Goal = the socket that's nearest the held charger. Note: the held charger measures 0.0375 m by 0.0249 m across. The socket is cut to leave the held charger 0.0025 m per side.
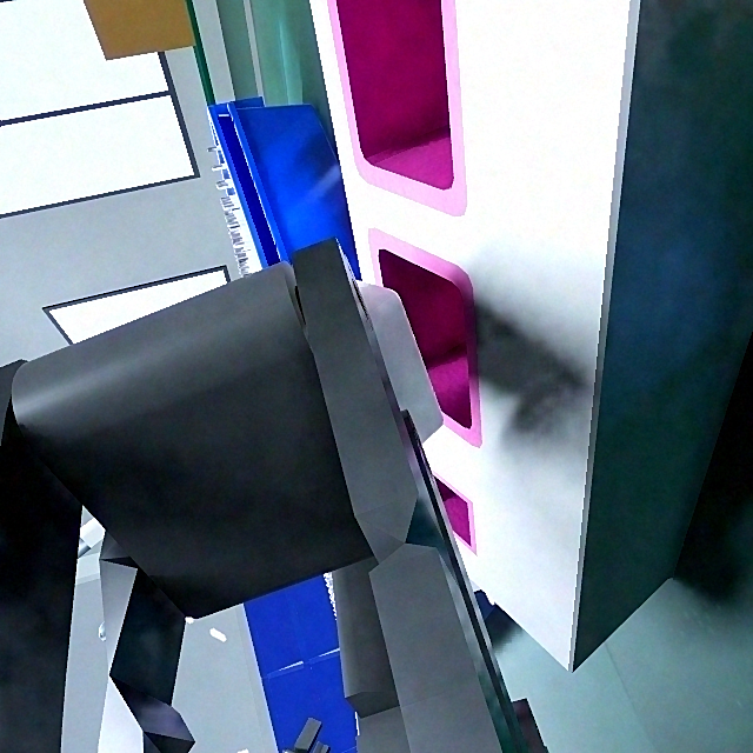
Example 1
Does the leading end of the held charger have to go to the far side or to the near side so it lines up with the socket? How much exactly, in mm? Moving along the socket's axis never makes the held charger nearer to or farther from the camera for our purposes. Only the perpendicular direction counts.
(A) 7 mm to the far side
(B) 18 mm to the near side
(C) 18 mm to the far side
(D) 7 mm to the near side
A
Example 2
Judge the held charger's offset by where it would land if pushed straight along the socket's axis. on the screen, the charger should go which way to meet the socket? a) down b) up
a
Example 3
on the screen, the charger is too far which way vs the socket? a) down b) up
b
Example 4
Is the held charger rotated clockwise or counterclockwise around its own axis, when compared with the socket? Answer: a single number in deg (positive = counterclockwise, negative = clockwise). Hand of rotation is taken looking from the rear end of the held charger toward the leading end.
8
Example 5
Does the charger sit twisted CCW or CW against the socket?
It sits twisted 8° CCW.
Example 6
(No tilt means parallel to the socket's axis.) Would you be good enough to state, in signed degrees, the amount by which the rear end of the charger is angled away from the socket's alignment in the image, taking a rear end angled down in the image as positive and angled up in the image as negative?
+8°
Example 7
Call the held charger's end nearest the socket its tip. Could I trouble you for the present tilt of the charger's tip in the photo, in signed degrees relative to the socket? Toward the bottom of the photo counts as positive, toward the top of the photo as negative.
-8°
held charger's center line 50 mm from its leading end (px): (207, 496)
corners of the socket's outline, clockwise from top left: (376, 244), (462, 286), (472, 433), (398, 380)
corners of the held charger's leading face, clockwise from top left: (326, 269), (399, 288), (448, 426), (379, 394)
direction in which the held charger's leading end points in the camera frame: [0.71, -0.59, 0.39]
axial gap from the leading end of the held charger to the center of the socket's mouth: 13 mm
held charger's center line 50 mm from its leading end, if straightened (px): (185, 465)
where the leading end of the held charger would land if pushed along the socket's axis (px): (431, 323)
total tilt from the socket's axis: 8 deg
